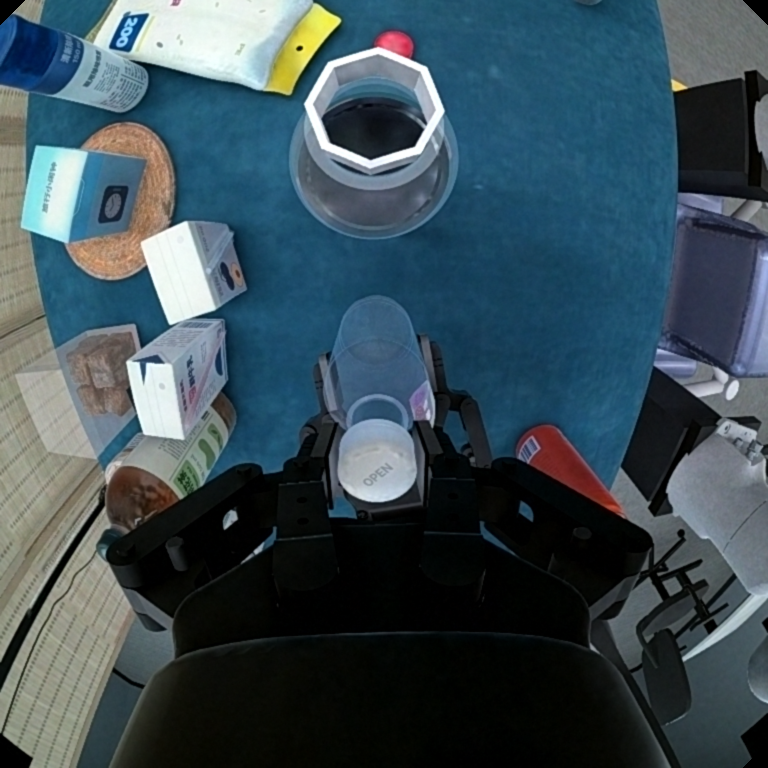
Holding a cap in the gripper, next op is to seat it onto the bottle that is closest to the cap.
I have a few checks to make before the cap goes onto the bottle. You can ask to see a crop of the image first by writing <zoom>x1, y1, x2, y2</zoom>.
<zoom>320, 360, 450, 490</zoom>
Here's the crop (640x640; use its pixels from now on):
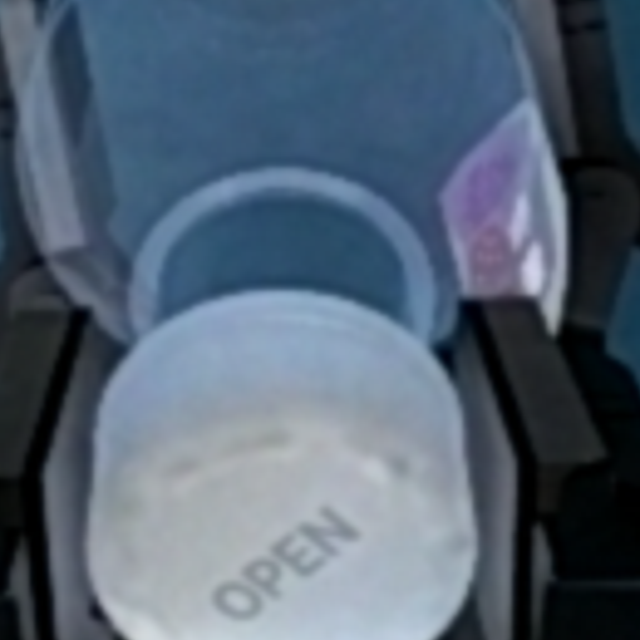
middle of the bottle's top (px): (283, 311)
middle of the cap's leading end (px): (279, 446)
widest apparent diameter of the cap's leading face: 368 px
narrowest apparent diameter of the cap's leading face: 295 px
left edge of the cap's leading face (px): (96, 448)
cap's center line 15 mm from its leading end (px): (281, 551)
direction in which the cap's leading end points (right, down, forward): [-0.02, -0.43, 0.90]
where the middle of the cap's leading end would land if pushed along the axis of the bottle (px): (277, 331)
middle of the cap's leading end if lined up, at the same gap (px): (286, 424)

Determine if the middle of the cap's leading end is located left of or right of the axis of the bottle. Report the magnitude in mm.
left, 0.7 mm

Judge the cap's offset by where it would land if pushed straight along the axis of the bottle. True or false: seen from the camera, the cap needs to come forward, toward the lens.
True

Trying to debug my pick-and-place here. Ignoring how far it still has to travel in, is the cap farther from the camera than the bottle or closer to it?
Farther

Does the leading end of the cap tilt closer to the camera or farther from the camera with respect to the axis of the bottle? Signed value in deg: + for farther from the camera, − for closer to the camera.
1
